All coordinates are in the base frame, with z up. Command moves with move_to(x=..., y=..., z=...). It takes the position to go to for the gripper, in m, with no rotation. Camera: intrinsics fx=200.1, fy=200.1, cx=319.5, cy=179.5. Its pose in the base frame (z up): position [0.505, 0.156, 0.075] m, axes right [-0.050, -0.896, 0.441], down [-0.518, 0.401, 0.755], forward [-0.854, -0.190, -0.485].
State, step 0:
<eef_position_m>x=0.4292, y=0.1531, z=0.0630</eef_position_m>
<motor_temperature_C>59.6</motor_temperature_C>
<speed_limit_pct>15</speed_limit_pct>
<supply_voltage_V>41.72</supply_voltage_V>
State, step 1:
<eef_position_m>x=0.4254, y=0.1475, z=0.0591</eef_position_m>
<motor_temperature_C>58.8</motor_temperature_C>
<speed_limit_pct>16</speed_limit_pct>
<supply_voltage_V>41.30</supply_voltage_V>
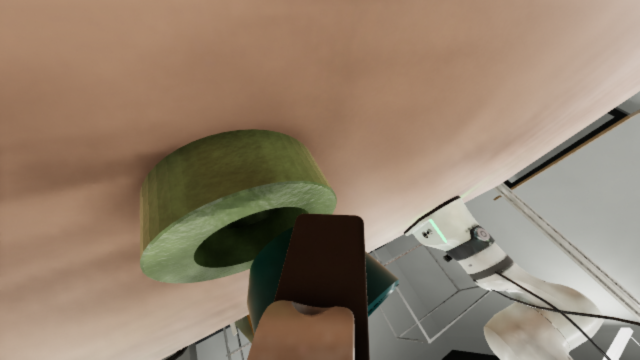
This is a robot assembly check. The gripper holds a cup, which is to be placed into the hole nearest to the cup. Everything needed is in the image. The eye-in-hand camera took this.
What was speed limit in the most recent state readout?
16%

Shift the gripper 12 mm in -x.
move_to(x=0.4134, y=0.1475, z=0.0591)
